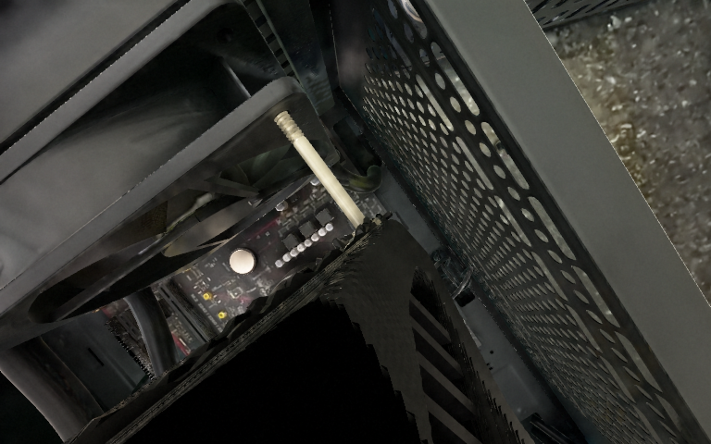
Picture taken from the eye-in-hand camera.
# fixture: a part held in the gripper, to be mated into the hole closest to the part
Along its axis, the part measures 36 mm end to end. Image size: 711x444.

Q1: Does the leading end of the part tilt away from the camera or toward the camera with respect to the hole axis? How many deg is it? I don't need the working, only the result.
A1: toward, 1 deg
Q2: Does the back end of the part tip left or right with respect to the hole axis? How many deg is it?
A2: right, 1 deg
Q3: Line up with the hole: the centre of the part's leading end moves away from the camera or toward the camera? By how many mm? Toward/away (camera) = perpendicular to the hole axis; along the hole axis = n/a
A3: away, 3 mm
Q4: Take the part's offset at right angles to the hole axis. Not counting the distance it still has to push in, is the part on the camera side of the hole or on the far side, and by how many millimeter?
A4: On the camera side, 3 mm.
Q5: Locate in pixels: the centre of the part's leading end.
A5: [279, 114]
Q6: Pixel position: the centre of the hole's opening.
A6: [282, 116]
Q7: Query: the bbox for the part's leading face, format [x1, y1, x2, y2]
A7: [272, 109, 286, 120]
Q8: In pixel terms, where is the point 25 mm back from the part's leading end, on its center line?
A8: [349, 208]
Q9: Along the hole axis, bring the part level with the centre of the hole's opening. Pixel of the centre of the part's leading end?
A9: [278, 113]
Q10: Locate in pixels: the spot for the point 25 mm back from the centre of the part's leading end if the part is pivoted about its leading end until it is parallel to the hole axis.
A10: [348, 209]
